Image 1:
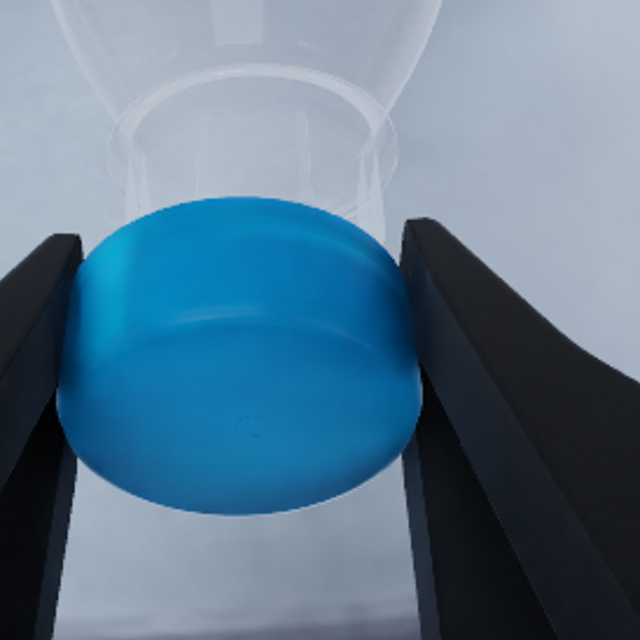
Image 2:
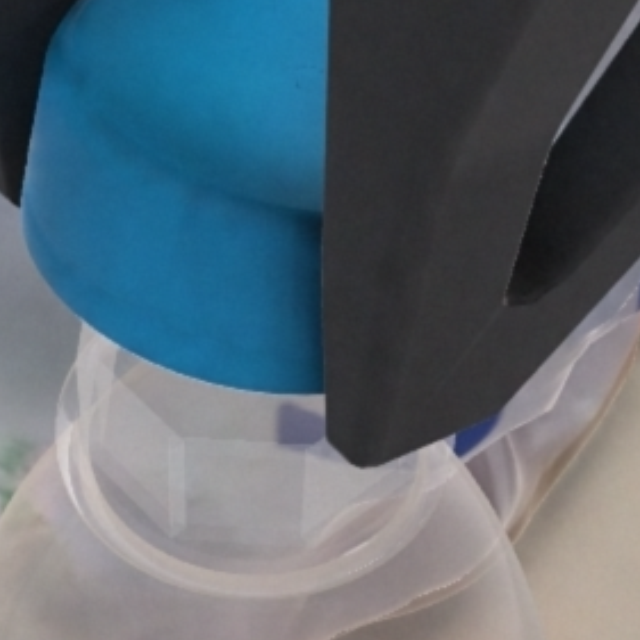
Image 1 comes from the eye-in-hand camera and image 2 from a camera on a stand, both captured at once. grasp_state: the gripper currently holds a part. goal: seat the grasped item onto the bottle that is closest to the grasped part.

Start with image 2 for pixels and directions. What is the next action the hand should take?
Swing the part's tail end 10° to the left and 9° toward the viewer, pivoting on its leading end. Move the part 0.7 mm to the right and 1.7 mm toward the viewer. Then push it straight on.
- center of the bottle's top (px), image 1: x=255, y=263
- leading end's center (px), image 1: x=238, y=315
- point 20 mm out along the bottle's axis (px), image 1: x=259, y=444
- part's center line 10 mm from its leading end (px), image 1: x=239, y=394
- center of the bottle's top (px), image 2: x=257, y=318
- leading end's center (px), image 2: x=248, y=240
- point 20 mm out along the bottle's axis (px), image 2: x=262, y=117
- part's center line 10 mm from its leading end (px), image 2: x=277, y=126
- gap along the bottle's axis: 6.4 mm
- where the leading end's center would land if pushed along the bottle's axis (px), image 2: x=247, y=300
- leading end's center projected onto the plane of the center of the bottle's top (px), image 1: x=237, y=260
